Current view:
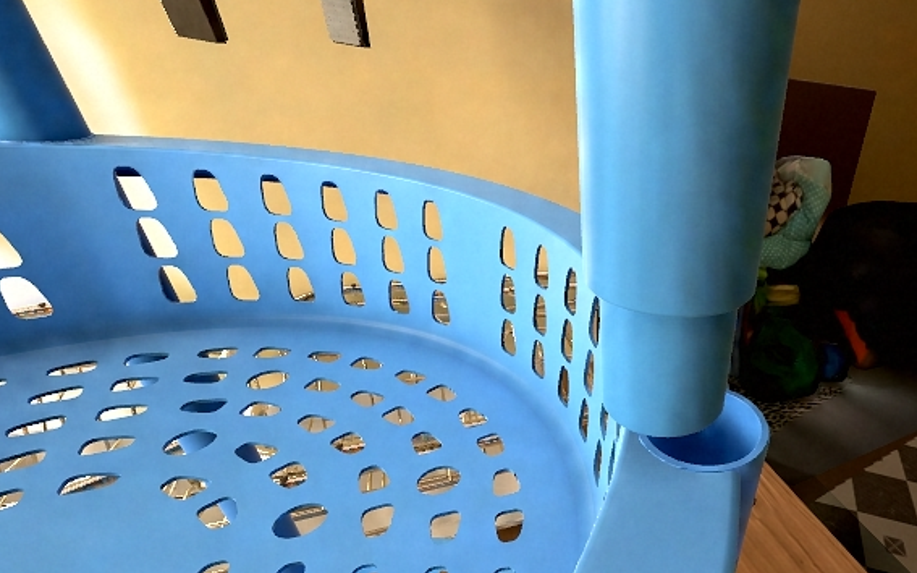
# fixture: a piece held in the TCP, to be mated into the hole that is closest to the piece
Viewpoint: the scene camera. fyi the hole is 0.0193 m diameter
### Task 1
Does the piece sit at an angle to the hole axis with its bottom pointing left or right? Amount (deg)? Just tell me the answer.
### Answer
1° right

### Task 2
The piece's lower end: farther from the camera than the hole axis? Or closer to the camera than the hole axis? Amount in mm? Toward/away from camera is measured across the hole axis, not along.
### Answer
7.4 mm closer

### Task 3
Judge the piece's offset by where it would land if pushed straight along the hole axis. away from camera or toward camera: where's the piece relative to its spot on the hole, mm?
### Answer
toward camera, 7.4 mm

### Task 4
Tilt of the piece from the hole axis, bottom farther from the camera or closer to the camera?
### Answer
Closer
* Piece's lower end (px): (664, 401)
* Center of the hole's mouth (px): (703, 422)
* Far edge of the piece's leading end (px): (669, 370)
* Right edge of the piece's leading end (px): (723, 406)
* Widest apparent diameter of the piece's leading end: 121 px
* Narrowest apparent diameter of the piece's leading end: 69 px
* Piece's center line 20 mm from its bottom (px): (672, 267)
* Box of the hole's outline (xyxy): [644, 388, 760, 464]
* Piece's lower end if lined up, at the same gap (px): (709, 376)
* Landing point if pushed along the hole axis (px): (660, 449)
